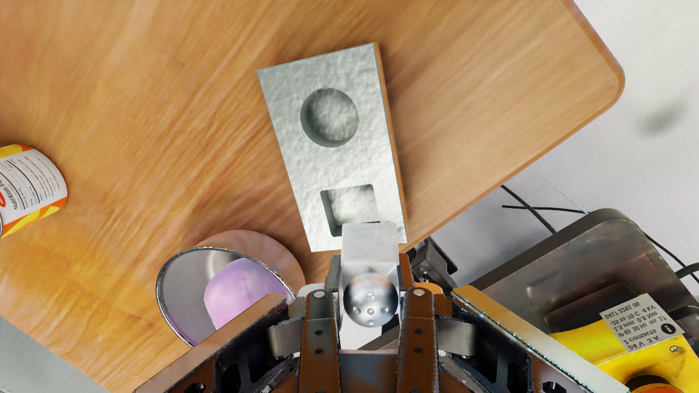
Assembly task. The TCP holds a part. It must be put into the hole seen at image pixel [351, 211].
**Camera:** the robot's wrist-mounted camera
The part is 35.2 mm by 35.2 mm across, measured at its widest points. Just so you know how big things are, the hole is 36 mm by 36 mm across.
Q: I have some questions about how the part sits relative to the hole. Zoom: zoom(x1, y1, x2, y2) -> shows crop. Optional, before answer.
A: zoom(190, 133, 450, 393)
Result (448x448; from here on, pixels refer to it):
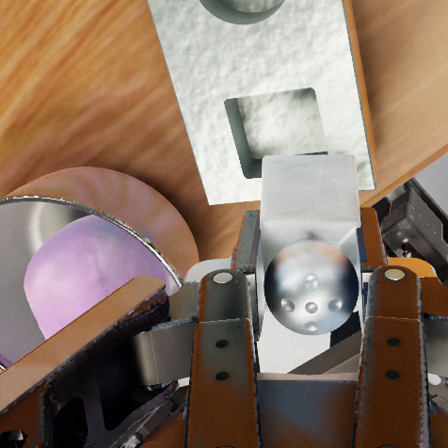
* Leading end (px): x=309, y=198
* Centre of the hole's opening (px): x=277, y=135
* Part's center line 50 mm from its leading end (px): x=310, y=257
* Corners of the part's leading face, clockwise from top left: x=262, y=154, x=355, y=153, x=355, y=241, x=265, y=241
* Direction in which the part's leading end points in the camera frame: [0.05, -0.21, 0.98]
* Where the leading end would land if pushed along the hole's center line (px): x=312, y=183
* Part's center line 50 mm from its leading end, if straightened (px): x=291, y=287
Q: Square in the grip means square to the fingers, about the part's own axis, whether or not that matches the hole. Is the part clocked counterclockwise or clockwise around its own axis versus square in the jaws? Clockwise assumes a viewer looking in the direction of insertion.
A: Clockwise
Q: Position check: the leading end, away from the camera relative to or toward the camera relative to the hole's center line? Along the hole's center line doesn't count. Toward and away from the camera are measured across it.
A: Away
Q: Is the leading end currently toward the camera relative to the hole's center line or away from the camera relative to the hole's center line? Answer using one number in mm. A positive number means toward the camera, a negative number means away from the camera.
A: -17
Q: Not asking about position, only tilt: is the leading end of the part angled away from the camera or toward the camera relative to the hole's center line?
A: Away
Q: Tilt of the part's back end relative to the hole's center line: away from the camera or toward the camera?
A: Toward
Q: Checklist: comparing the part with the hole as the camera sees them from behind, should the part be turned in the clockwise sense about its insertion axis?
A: No
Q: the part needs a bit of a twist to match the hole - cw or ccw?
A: ccw
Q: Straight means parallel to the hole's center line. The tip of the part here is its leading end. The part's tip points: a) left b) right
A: a
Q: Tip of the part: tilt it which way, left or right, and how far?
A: 3° to the right
